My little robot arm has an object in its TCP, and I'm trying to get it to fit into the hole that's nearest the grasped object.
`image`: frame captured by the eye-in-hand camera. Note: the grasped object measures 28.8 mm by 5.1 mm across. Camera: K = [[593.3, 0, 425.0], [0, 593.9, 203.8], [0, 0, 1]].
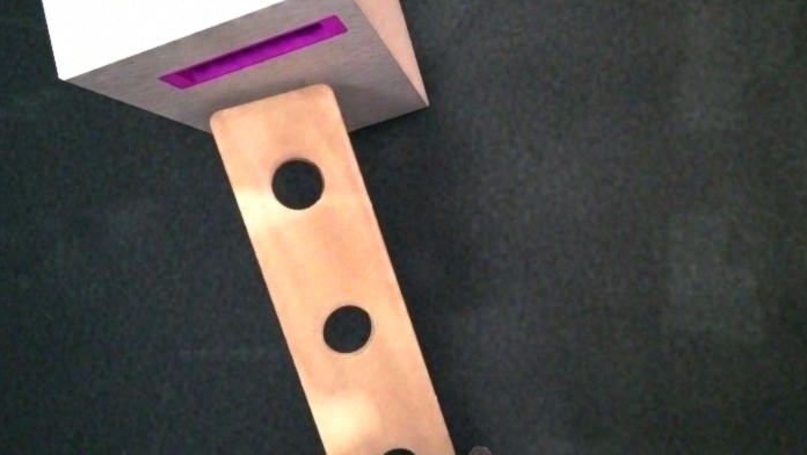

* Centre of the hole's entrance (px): [254, 54]
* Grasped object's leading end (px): [269, 98]
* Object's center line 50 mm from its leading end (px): [338, 300]
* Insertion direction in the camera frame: [-0.27, -0.96, 0.11]
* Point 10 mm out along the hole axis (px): [266, 101]
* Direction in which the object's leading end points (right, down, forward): [-0.32, -0.95, -0.06]
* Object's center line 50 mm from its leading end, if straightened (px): [323, 308]
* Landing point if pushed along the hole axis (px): [266, 89]

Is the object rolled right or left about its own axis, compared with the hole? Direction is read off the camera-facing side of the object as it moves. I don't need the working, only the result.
Right

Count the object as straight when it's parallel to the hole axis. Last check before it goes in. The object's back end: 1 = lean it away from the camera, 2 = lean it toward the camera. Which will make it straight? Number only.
2

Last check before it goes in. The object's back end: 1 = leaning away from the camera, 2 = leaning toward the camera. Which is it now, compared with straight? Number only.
1

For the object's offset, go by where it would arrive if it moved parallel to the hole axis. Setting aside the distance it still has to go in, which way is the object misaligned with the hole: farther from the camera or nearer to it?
Farther

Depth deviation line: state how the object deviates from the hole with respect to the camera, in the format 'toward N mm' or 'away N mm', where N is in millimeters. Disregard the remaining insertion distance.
away 20.1 mm

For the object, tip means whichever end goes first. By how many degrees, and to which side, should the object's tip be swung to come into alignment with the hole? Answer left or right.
5 degrees, right
